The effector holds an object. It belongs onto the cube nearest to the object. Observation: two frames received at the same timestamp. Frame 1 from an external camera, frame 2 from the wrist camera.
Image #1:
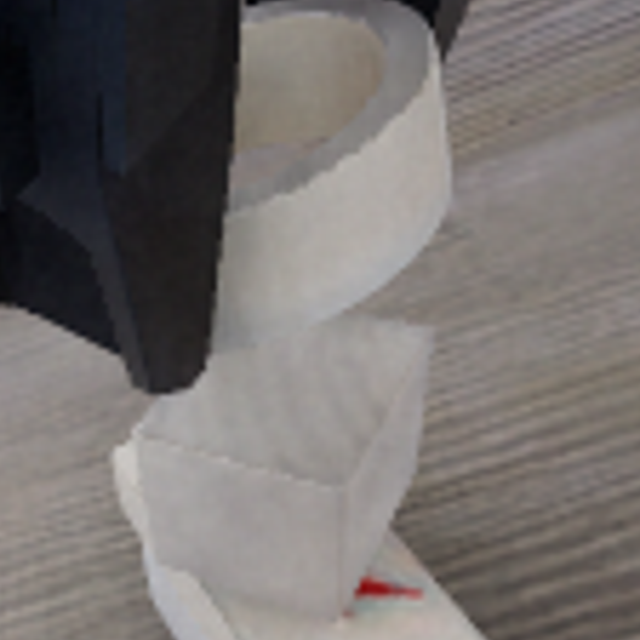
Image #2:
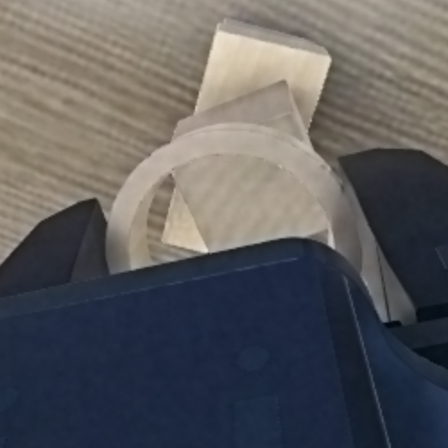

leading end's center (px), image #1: (246, 230)
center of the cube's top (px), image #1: (280, 380)
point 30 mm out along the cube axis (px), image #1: (278, 187)
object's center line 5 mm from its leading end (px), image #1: (235, 191)
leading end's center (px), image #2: (235, 234)
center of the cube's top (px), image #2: (251, 193)
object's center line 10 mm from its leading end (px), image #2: (231, 247)
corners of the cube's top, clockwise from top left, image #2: (163, 158), (295, 107), (339, 227), (212, 269)
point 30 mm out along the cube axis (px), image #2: (253, 253)
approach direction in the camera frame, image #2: [0.13, -0.39, 0.91]
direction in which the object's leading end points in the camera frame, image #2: [0.20, -0.19, 0.96]
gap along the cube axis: 25.7 mm
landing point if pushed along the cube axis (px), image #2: (236, 185)
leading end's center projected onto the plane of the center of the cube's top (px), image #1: (253, 387)
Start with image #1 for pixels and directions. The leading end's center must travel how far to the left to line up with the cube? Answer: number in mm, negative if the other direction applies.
-3.5
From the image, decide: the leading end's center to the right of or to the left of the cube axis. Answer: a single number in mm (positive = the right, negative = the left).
-3.5
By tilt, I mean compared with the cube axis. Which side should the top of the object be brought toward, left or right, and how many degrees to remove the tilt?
Right, 11°
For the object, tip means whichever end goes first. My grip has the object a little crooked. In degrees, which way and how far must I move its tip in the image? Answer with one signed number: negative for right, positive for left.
11°
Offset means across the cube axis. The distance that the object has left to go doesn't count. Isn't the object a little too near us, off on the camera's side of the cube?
Yes
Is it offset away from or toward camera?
Toward
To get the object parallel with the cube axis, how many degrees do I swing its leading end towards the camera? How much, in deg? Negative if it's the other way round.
-6
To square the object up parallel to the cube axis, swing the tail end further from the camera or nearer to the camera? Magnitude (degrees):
6° nearer
